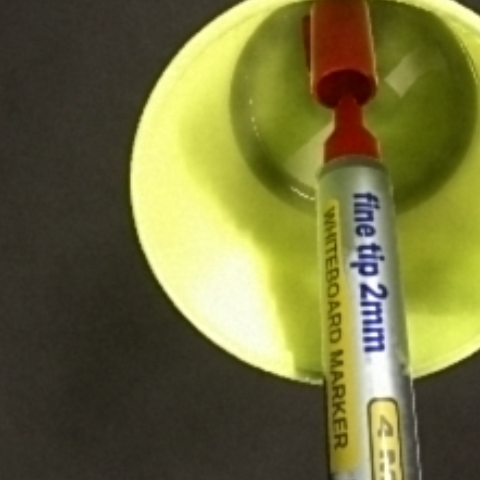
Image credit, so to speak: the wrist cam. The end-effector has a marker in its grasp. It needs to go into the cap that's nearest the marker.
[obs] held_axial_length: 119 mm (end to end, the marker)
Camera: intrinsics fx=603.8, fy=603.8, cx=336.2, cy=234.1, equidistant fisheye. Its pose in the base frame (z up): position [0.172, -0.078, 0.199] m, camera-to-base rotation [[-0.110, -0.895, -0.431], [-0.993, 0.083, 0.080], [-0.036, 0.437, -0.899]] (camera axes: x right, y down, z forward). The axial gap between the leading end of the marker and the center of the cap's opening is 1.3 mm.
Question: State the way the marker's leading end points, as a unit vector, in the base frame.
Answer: [0.58, 0.01, -0.81]

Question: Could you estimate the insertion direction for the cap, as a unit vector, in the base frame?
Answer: [0.59, 0.00, -0.81]

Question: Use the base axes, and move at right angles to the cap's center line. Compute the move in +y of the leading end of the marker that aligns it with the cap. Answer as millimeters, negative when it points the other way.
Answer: 0.5

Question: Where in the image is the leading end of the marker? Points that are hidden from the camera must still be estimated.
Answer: (346, 93)

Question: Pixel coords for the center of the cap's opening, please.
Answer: (344, 89)

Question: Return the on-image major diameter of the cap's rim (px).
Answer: 57 px

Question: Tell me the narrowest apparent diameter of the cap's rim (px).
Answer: 38 px

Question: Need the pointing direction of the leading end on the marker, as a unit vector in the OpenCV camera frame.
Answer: [-0.05, -0.87, 0.48]

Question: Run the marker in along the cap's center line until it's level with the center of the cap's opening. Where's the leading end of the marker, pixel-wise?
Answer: (346, 90)
